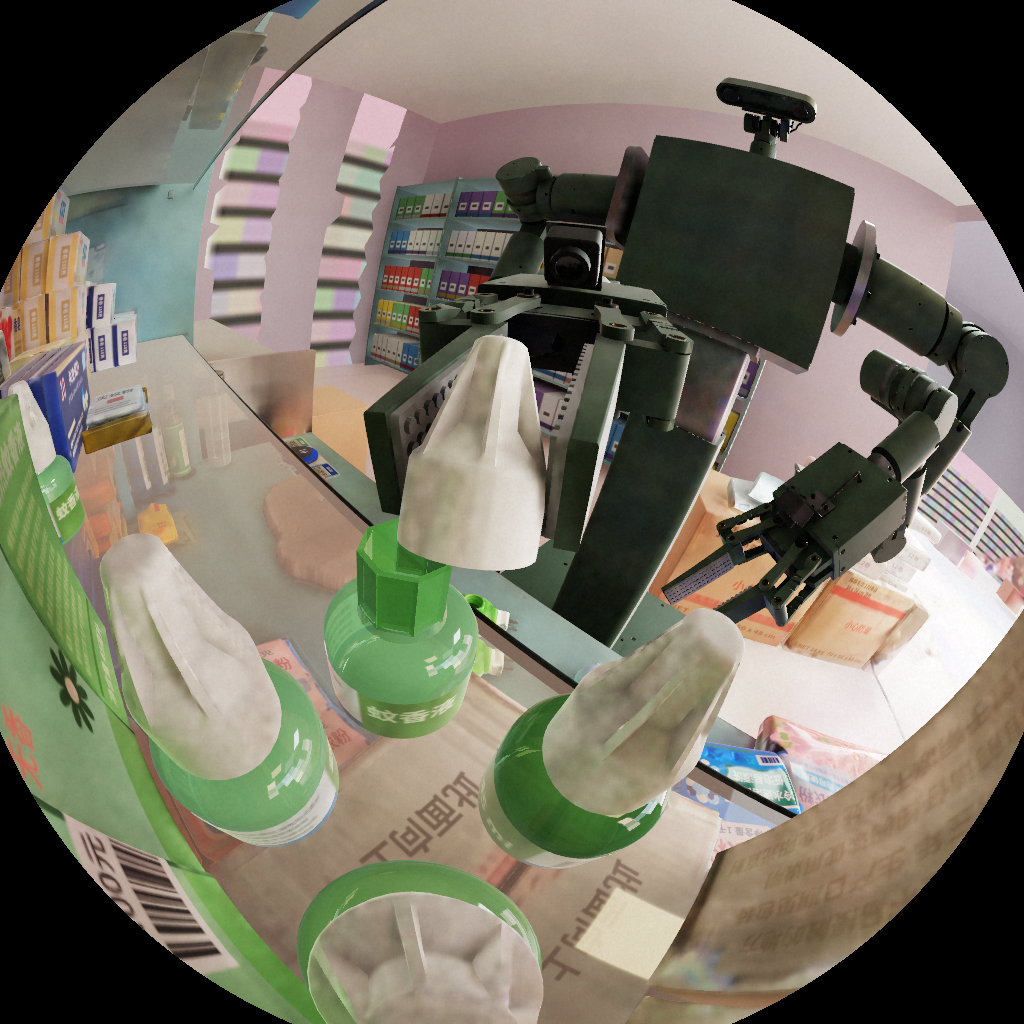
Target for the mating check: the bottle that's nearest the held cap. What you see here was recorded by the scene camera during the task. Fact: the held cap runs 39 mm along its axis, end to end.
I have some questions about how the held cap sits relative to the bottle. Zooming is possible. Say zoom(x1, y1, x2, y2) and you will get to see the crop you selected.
zoom(240, 330, 690, 780)
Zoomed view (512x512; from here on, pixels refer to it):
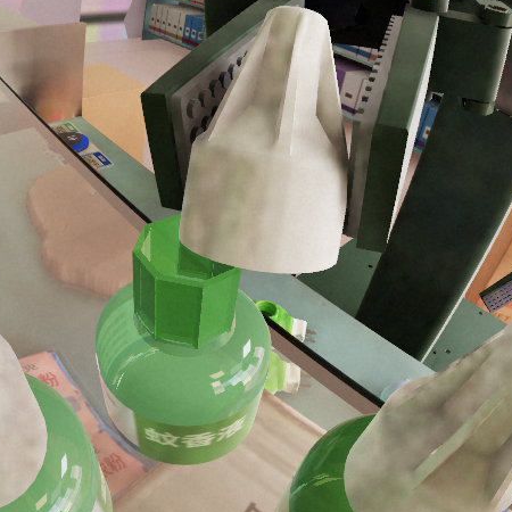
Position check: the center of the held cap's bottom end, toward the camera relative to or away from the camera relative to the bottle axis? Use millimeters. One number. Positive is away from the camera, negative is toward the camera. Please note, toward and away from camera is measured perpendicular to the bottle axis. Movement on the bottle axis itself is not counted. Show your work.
Bottom at (258, 245), bottle at (190, 247)
Gap along the axis ≈ 6.6 mm
Pushed straight on, it lands at (252, 274)
Its miss has a component of 17.3 px toward the camera
Scale that way ≈ 3.53 px/mm
Offset = 17.3 / 3.53 = 4.9 mm
Answer: -4.9
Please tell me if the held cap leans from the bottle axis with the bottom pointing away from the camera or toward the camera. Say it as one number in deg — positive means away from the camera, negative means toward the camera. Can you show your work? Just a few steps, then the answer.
If it were straight, the held cap would be seen about 53° from end-on
It's seen about 74° from end-on
Its top leans 74 - 53 = 21° away from the camera, so its bottom points toward the camera
Answer: -21
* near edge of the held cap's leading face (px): (261, 273)
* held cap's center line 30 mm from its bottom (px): (288, 66)
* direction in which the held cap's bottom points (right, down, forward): [-0.18, 0.97, 0.18]
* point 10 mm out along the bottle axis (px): (194, 202)
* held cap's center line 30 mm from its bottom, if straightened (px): (296, 72)
